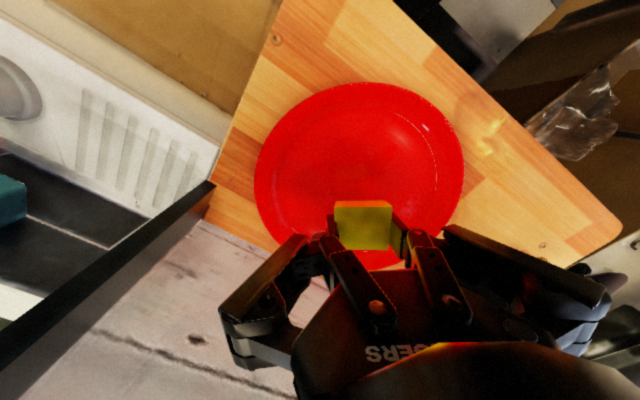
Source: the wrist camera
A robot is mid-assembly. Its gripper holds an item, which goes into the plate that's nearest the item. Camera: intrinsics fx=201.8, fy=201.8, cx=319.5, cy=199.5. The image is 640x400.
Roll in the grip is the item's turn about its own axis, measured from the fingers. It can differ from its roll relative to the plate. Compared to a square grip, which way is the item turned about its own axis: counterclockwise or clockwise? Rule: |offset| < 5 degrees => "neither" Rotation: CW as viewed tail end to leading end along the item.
neither
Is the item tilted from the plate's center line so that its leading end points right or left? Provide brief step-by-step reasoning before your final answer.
Leading end at (360, 219)
20 mm back along its center line: (361, 234)
If it were straight, that would be at (363, 233)
The difference has a component of 2.4 px left
At about 1.29 px/mm, that's 2.4 / 1.29 = 1.9 mm
Its tail end leans asin(1.9 / 20) = 5° that way, so its leading end points right
Answer: right
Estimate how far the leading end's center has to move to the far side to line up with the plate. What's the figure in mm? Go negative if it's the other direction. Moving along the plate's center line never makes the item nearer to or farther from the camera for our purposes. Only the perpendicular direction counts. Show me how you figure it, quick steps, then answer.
Leading end at (360, 219), plate at (355, 199)
Gap along the axis ≈ 12.0 mm
Pushed straight in, it lands at (358, 212)
Its miss has a component of 13.3 px to the far side
Scale that way ≈ 0.95 px/mm
Offset = 13.3 / 0.95 = 14.0 mm
Answer: -14.0
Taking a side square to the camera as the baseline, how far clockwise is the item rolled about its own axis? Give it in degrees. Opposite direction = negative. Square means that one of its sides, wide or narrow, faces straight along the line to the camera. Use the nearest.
6
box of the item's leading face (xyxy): [336, 199, 385, 238]
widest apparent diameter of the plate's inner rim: 207 px
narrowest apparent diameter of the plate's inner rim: 182 px
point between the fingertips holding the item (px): (358, 222)
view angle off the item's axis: 34 degrees
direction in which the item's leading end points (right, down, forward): [0.12, -0.47, 0.87]
